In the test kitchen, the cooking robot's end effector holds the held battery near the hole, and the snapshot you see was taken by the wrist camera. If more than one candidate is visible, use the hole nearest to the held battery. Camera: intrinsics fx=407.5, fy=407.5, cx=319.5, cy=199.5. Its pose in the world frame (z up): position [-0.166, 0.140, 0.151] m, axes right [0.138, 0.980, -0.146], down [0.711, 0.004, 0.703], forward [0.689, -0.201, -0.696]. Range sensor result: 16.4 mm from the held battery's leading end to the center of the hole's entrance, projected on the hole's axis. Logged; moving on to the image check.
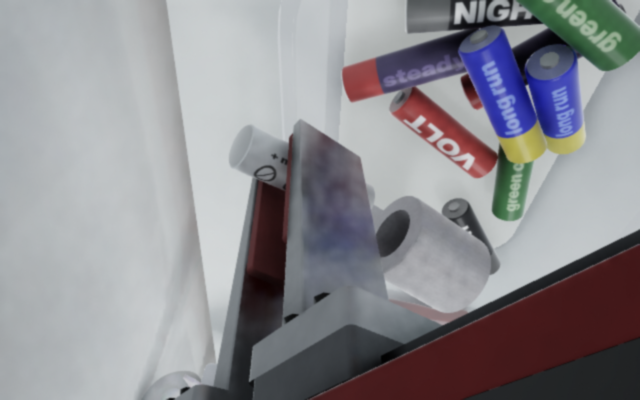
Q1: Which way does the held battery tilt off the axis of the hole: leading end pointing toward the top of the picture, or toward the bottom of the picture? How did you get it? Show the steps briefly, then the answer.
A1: Leading end at (365, 203)
50 mm back along its center line: (239, 145)
If it were straight, that would be at (241, 125)
The difference has a component of 18.1 px toward the bottom of the picture
At about 3.34 px/mm, that's 18.1 / 3.34 = 5.4 mm
Its tail end leans asin(5.4 / 50) = 6° that way, so its leading end points toward the top of the picture
Answer: up
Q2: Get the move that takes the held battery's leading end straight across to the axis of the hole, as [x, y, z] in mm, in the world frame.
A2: [3.4, -3.2, 0.9]
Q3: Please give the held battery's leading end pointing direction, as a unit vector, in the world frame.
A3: [0.71, 0.66, -0.24]
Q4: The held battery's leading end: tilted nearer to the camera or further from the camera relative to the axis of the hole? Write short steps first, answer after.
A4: If it were straight, the held battery would be seen about 65° from end-on
It's seen about 52° from end-on
Its tail end leans 65 - 52 = 13° nearer to the camera, so its leading end points further from the camera
Answer: further
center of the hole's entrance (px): (390, 233)
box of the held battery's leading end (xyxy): [352, 186, 378, 220]
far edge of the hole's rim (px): (380, 226)
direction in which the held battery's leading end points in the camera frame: [0.78, 0.34, 0.53]
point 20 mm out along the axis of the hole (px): (348, 207)
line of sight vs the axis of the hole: 60 deg
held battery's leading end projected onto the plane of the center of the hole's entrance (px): (399, 225)
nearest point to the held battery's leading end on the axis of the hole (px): (356, 211)
